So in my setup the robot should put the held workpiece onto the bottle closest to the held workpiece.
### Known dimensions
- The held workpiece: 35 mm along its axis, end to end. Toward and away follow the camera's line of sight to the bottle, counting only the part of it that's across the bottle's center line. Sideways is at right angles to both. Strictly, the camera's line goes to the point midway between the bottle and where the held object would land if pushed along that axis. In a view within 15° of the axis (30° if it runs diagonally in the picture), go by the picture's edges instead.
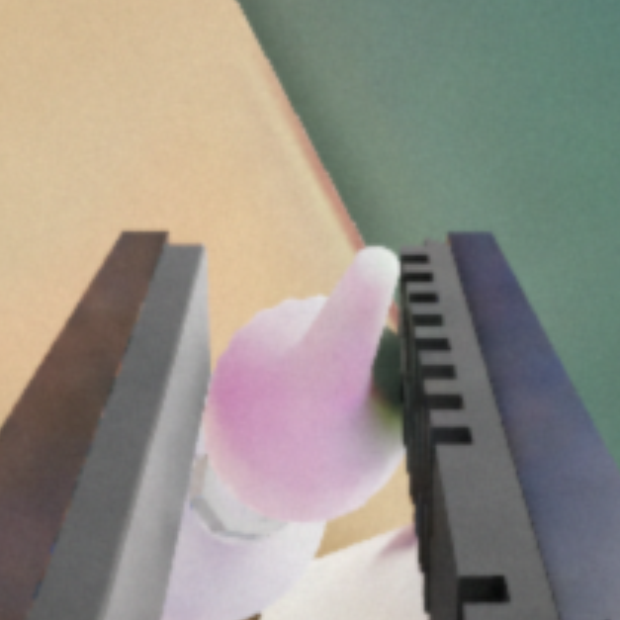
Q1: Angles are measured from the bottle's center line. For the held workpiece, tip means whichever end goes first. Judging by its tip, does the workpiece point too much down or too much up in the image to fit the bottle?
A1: down
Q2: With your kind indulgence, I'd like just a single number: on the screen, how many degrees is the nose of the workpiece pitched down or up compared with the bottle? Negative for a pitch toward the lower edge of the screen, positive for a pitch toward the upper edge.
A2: -11°
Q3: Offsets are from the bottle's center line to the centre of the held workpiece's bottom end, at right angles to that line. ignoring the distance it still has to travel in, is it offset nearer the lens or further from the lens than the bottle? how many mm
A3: nearer the lens, 8.0 mm
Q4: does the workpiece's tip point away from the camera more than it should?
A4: yes
